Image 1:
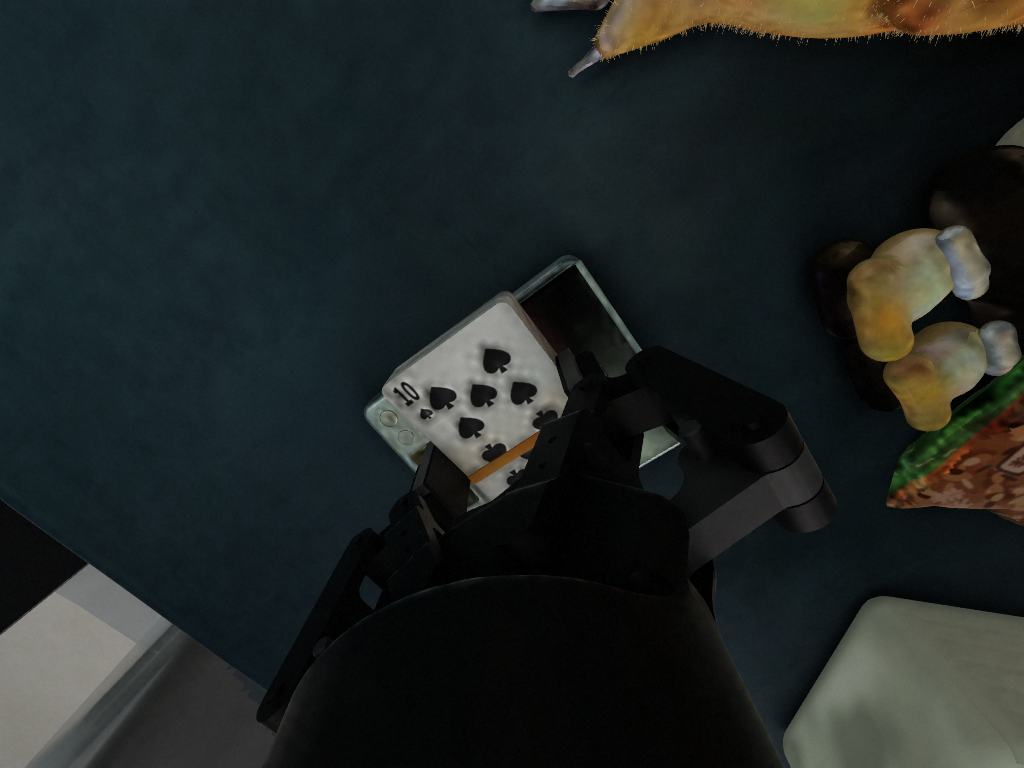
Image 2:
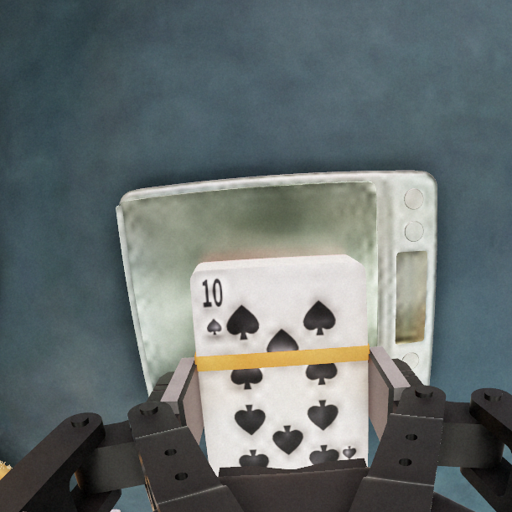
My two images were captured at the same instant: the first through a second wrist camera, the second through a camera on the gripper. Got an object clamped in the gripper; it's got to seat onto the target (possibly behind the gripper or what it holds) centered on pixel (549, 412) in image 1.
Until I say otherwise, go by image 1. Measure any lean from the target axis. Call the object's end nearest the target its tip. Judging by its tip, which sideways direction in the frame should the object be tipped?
Right

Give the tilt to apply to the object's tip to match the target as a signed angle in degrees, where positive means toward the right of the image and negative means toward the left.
+7°

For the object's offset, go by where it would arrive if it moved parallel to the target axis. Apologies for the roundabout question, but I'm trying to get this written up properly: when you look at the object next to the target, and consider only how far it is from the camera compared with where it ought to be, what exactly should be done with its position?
Move it farther from the camera

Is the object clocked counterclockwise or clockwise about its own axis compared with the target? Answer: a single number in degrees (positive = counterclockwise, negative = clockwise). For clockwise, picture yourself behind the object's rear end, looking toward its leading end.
-1

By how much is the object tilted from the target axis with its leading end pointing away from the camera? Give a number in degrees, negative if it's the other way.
-9

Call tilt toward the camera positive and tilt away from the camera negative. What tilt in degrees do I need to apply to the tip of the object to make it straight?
-9°
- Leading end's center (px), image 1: (511, 405)
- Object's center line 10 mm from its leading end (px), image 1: (513, 418)
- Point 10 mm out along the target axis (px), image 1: (550, 421)
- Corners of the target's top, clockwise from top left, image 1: (401, 391), (579, 260), (695, 432), (525, 532)
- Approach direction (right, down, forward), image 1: [0.03, -0.35, 0.94]
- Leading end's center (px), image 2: (280, 373)
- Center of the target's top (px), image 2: (255, 314)
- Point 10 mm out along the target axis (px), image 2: (255, 323)
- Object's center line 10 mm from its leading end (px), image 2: (281, 381)
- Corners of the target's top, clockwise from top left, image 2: (116, 203), (377, 182), (376, 408), (156, 425)
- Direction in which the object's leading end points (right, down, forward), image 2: [-0.04, -0.16, 0.99]
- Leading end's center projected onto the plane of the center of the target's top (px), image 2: (278, 355)
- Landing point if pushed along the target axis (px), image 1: (512, 391)

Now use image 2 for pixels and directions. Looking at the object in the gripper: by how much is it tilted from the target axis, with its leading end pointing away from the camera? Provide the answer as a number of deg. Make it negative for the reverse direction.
+11
